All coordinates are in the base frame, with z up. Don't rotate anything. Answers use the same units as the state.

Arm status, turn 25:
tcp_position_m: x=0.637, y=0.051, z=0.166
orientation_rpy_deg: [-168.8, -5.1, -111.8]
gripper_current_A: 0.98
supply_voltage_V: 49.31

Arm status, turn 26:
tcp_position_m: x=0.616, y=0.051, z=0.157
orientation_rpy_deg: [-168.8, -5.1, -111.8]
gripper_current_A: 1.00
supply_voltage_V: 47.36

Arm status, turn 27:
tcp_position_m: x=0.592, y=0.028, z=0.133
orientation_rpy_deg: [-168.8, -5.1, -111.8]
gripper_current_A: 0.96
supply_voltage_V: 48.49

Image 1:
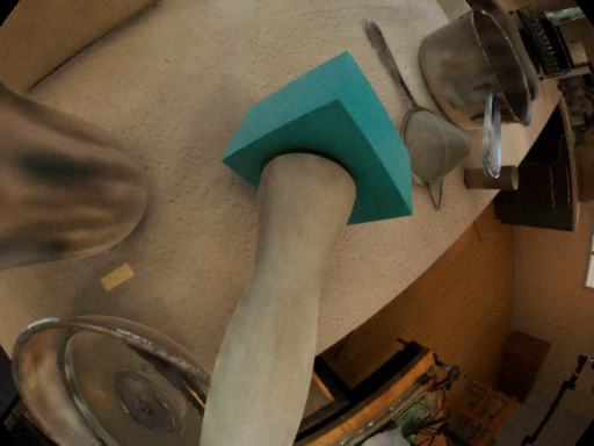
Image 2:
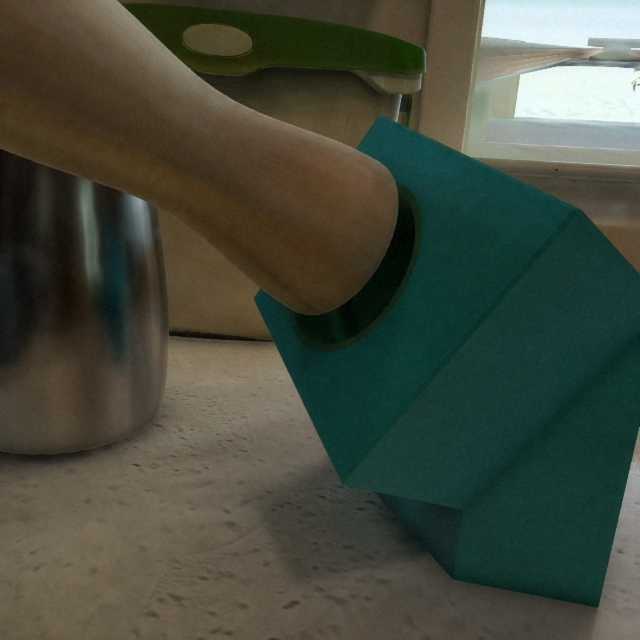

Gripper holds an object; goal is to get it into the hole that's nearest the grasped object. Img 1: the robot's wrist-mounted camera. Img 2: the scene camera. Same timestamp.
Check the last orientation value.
[-168.8, -5.1, -111.8]
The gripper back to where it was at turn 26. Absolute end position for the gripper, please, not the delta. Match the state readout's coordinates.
x=0.616, y=0.051, z=0.157
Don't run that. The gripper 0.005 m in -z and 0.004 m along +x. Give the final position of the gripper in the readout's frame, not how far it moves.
x=0.596, y=0.028, z=0.128
